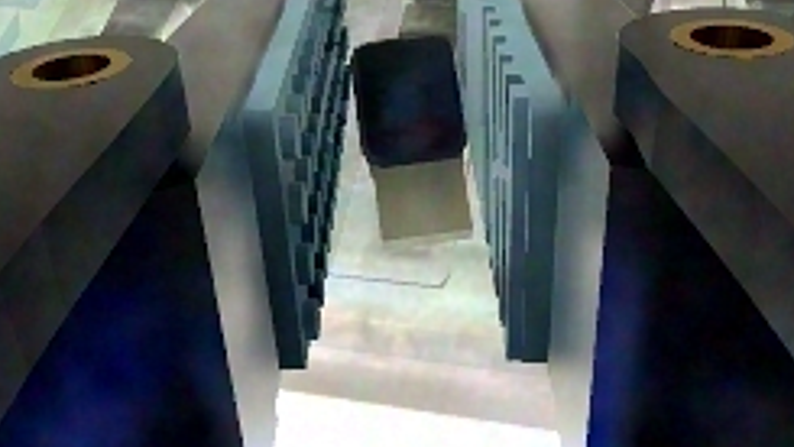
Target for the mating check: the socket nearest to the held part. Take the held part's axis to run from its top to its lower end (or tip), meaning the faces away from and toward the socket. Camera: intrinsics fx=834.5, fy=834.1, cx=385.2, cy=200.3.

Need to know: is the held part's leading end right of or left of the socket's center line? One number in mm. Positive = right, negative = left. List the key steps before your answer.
Lower end at (413, 149), socket at (401, 174)
Gap along the axis ≈ 6.0 mm
Pushed straight in, it lands at (419, 173)
Its miss has a component of 17.2 px right
Scale that way ≈ 6.78 px/mm
Offset = 17.2 / 6.78 = 2.5 mm
So: 2.5
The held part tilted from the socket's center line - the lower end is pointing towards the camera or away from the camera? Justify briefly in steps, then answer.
If it were straight, the held part would be seen about 37° from end-on
It's seen about 22° from end-on
Its top leans 37 - 22 = 15° towards the camera, so its lower end points away from the camera
So: Away
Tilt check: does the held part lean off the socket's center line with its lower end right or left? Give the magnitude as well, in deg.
Left, 3 degrees
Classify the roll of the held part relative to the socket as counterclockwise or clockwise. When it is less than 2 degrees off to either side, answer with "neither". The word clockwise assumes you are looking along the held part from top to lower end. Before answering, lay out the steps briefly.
Across its lower end, its midline runs from (363, 156) to (464, 142)
Matched to the socket, that would run from (363, 142) to (464, 156)
So it's rolled about 17° counterclockwise
So: Counterclockwise
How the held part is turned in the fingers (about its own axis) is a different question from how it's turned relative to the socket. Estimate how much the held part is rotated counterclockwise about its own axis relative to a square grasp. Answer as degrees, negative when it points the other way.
6
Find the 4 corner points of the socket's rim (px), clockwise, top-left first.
(363, 82), (484, 88), (447, 286), (310, 270)
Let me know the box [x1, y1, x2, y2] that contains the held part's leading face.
[354, 54, 470, 251]
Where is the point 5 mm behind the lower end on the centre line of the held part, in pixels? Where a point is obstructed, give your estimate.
(412, 135)
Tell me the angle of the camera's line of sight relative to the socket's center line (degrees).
35 degrees
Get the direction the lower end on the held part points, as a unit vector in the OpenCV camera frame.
[0.06, 0.32, 0.95]
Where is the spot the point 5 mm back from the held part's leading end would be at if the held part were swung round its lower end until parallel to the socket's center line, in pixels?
(408, 127)
